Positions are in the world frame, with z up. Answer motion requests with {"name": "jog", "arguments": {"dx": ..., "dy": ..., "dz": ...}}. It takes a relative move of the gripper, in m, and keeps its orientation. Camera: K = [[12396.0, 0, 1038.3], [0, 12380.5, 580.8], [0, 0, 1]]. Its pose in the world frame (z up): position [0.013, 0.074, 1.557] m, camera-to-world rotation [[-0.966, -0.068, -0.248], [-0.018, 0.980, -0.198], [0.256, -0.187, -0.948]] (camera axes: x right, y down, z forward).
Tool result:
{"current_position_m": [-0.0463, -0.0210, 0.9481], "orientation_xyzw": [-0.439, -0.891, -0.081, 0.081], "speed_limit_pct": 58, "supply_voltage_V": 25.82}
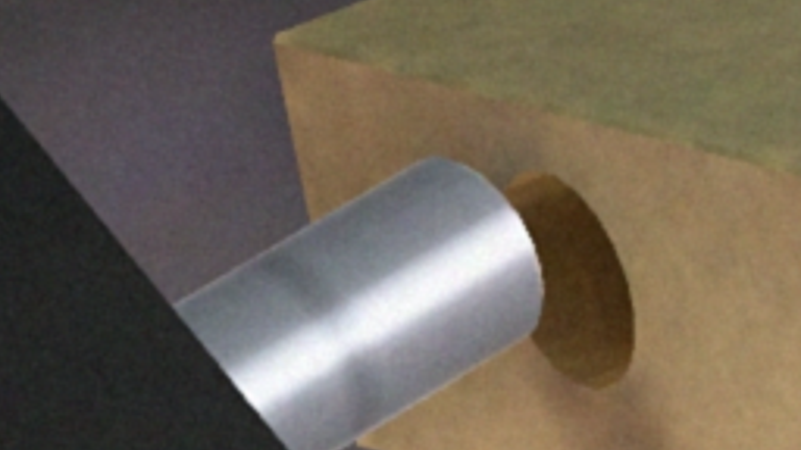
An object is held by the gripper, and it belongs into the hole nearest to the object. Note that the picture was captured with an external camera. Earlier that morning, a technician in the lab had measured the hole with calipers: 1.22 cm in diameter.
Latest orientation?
[-0.439, -0.891, -0.081, 0.081]
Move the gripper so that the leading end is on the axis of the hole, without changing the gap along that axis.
{"name": "jog", "arguments": {"dx": -0.0020, "dy": 0.0031, "dz": 0.0015}}
